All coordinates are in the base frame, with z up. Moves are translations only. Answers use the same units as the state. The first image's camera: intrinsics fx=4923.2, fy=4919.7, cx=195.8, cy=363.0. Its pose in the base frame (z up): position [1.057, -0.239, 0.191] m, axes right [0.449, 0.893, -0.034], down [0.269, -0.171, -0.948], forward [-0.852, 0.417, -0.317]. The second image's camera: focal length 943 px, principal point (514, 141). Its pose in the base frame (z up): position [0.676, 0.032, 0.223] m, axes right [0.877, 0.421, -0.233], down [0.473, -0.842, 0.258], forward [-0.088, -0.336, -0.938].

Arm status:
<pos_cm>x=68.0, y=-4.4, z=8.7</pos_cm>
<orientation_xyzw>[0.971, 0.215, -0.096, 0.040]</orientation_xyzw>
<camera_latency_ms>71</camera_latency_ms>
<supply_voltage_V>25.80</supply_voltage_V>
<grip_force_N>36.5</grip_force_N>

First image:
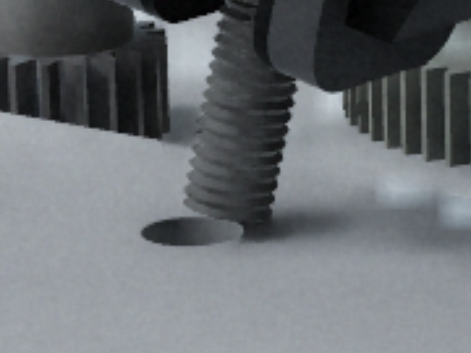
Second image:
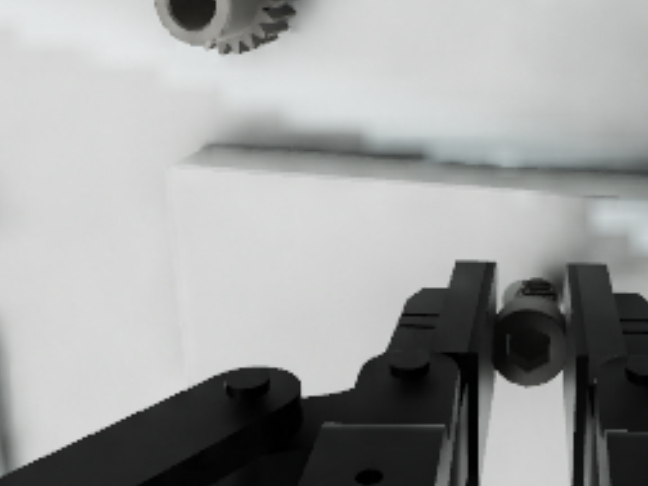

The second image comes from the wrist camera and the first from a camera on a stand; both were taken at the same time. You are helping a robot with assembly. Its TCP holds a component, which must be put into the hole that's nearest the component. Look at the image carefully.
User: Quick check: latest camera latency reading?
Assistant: 71 ms

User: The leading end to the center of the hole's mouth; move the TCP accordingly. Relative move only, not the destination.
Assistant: x=-0.1, y=-0.3, z=-0.2
